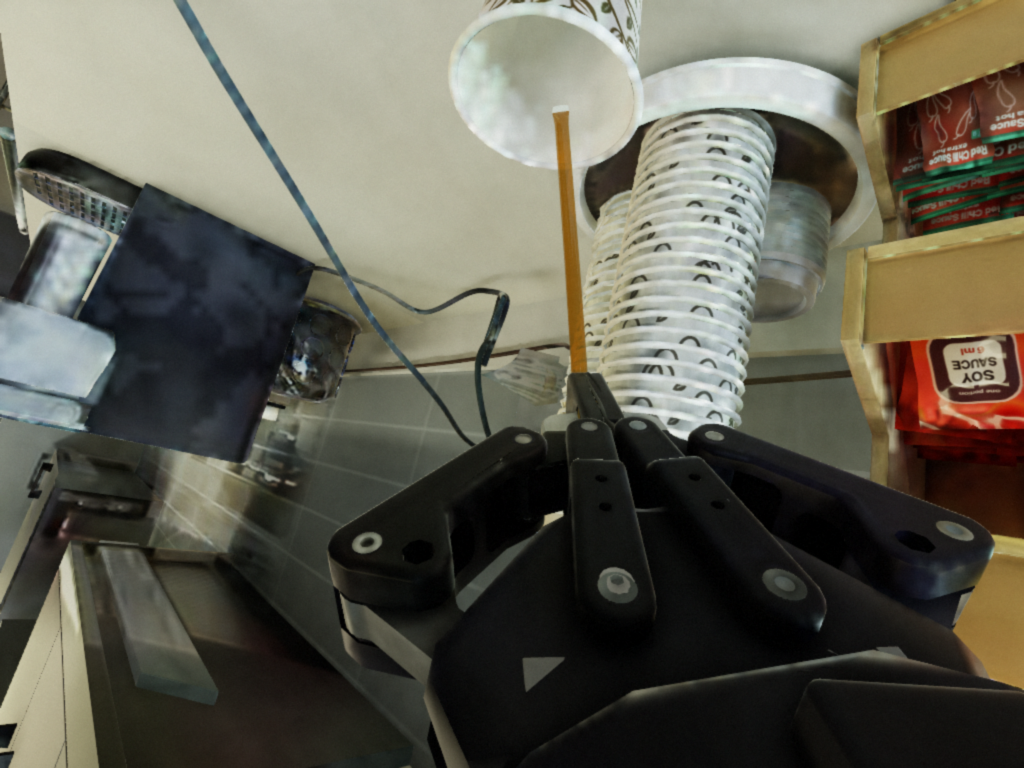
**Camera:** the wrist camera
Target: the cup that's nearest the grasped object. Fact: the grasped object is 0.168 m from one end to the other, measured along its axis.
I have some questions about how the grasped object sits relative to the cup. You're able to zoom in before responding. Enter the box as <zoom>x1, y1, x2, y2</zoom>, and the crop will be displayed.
<zoom>370, 0, 750, 380</zoom>
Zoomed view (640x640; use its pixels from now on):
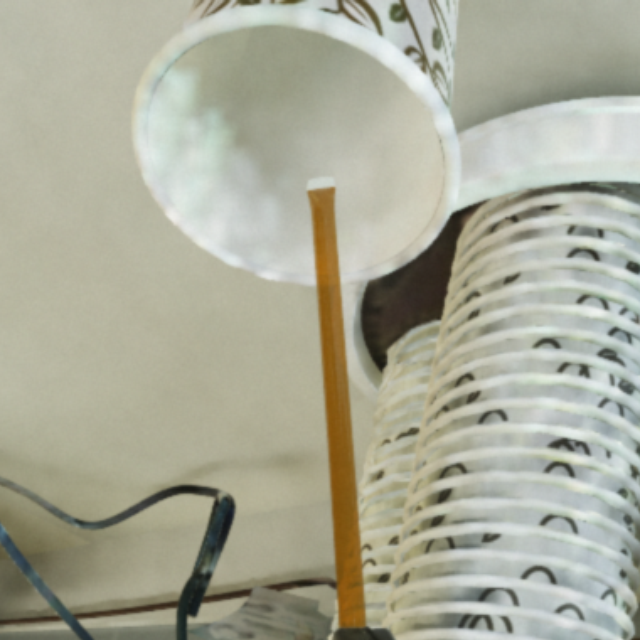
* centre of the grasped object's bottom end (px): (320, 177)
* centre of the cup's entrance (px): (291, 176)
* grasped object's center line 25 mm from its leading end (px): (325, 255)
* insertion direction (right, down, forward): [0.22, -0.95, 0.22]
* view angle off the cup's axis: 47 deg
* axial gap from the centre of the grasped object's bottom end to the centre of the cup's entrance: 3.8 mm
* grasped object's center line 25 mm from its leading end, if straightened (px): (300, 256)
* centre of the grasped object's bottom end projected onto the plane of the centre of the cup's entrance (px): (323, 165)
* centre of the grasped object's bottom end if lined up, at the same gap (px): (288, 188)
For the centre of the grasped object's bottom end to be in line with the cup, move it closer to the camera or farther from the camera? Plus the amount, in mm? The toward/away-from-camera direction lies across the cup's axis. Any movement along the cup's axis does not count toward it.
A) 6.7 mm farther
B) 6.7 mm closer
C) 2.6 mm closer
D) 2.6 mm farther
A
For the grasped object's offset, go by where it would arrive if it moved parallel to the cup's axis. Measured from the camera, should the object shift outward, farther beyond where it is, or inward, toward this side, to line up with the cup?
Outward
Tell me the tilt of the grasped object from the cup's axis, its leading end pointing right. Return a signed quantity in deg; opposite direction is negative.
-14
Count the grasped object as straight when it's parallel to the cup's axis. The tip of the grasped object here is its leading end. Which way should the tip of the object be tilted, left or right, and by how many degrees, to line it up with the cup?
Right, 14 degrees
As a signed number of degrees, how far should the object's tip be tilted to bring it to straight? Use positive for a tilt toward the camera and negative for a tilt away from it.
+5°
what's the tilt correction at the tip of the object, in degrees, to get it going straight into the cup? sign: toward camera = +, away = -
+5°
